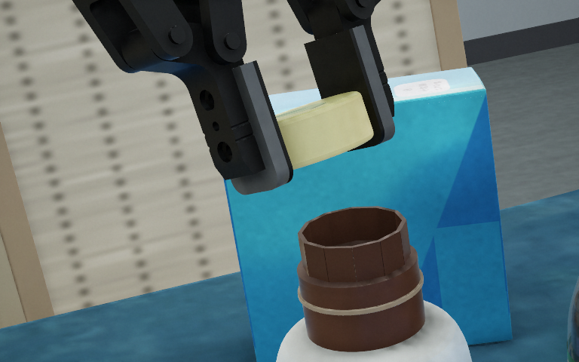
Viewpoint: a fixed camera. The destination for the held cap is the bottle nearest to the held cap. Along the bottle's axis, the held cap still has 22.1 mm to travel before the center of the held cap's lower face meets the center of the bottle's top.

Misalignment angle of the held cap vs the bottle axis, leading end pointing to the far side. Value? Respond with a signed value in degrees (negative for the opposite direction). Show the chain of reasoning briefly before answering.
If it were straight, the held cap would be seen about 72° from end-on
It's seen about 84° from end-on
Its top leans 84 - 72 = 12° to the far side, so its leading end points to the near side
Answer: -12

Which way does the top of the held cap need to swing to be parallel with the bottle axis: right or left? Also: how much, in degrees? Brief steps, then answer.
Leading end at x=314, y=156
10 mm back along its center line: x=304, y=126
If it were straight, that would be at x=309, y=126
The difference has a component of 5.5 px left
At about 3.23 px/mm, that's 5.5 / 3.23 = 1.7 mm
Its top leans asin(1.7 / 10) = 10° that way, so its leading end points right
Answer: 10° right

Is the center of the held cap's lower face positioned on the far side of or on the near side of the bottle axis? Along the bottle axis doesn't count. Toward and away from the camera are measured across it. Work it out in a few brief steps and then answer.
Leading end at x=314, y=156, bottle at x=351, y=226
Gap along the axis ≈ 22.1 mm
Pushed straight on, it lands at x=324, y=222
Its miss has a component of 8.1 px to the far side
Scale that way ≈ 1.16 px/mm
Offset = 8.1 / 1.16 = 7.0 mm
Answer: Far side

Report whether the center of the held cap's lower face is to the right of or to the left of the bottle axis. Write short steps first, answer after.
Leading end at x=314, y=156, bottle at x=351, y=226
Gap along the axis ≈ 22.1 mm
Pushed straight on, it lands at x=324, y=222
Its miss has a component of 26.4 px left
Scale that way ≈ 3.18 px/mm
Offset = 26.4 / 3.18 = 8.3 mm
Answer: Left

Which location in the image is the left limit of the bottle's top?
x=297, y=234

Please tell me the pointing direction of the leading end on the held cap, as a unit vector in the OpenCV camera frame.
[0.32, 0.94, 0.11]
